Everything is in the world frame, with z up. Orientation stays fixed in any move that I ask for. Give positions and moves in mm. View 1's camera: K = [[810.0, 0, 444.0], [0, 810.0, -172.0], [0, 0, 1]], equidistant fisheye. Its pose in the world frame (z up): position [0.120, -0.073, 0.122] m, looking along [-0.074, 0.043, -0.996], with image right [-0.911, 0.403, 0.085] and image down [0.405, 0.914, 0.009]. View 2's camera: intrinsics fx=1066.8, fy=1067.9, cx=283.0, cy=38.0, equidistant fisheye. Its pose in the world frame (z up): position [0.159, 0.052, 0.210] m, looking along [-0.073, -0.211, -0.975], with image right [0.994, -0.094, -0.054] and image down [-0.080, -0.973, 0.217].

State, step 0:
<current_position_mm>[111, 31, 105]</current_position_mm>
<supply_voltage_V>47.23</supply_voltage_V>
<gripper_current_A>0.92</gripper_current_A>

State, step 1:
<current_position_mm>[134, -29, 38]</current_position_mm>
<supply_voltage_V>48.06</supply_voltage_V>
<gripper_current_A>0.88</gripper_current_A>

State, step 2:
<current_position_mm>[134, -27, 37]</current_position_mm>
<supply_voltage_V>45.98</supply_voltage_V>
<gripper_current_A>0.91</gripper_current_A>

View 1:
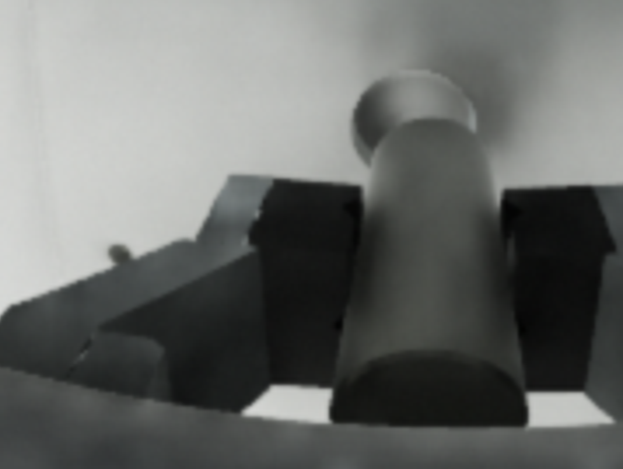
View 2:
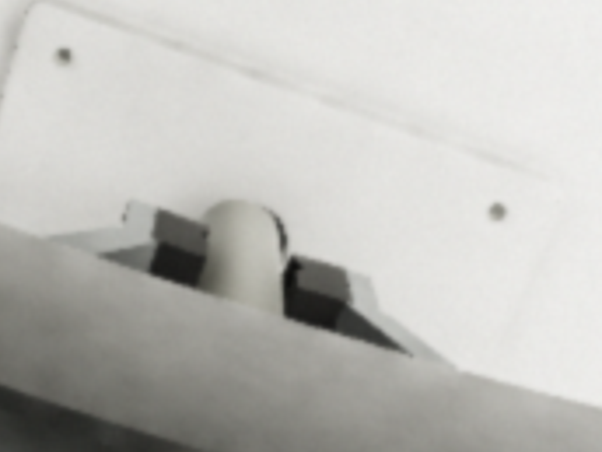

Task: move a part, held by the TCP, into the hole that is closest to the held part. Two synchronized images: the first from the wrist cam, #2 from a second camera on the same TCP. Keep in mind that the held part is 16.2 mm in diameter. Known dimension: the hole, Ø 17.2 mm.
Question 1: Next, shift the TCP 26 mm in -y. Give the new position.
[134, -53, 37]

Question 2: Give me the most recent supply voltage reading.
45.98 V

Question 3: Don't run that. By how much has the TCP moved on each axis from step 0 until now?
[23, -58, -68]

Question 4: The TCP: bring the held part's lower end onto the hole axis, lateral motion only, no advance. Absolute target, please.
[134, -31, 37]
